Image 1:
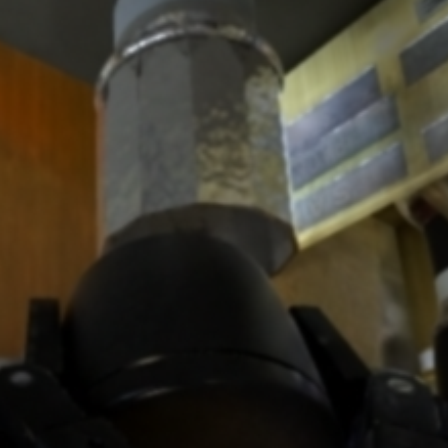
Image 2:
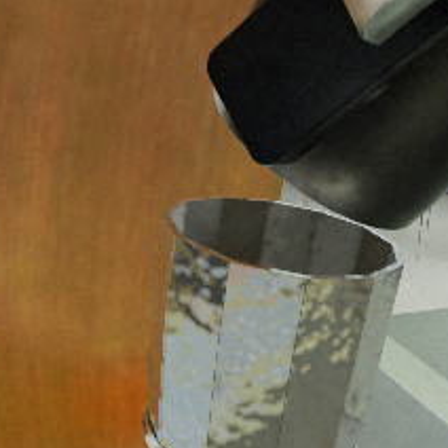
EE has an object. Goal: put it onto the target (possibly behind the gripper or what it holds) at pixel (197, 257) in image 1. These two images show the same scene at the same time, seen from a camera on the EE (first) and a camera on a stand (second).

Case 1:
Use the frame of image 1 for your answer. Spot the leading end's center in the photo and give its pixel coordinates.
[167, 318]
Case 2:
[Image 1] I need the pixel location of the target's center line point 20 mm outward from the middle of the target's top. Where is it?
[202, 330]
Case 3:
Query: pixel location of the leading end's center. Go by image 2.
[316, 149]
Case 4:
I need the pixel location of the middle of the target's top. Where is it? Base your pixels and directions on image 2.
[285, 230]
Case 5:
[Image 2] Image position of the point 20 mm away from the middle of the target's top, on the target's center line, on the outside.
[303, 134]
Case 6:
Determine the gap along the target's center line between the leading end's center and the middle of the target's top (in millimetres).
16 mm
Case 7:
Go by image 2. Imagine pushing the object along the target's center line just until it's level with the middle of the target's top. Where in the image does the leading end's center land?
[301, 223]
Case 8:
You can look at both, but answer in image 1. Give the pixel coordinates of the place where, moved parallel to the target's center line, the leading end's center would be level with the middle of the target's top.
[164, 258]
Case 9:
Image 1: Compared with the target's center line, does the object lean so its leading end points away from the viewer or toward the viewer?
Away
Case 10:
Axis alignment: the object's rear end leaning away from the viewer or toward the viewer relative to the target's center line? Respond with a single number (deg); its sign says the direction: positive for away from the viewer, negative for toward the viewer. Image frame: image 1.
-25.0
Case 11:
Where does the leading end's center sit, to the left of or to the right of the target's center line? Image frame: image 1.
Left
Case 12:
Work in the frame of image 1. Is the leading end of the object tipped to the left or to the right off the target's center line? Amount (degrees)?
Left, 4.8 degrees
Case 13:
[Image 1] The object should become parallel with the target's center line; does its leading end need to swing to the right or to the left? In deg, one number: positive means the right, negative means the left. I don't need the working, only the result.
4.8
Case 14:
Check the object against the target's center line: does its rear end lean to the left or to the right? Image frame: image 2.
Right
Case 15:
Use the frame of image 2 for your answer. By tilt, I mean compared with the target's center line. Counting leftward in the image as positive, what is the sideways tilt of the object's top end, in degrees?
-22.4°
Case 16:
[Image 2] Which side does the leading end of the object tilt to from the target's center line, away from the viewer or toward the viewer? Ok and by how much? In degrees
Away, 12.3 degrees
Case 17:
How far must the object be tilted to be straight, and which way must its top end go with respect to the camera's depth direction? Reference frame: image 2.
12.3 degrees, top end away from the camera
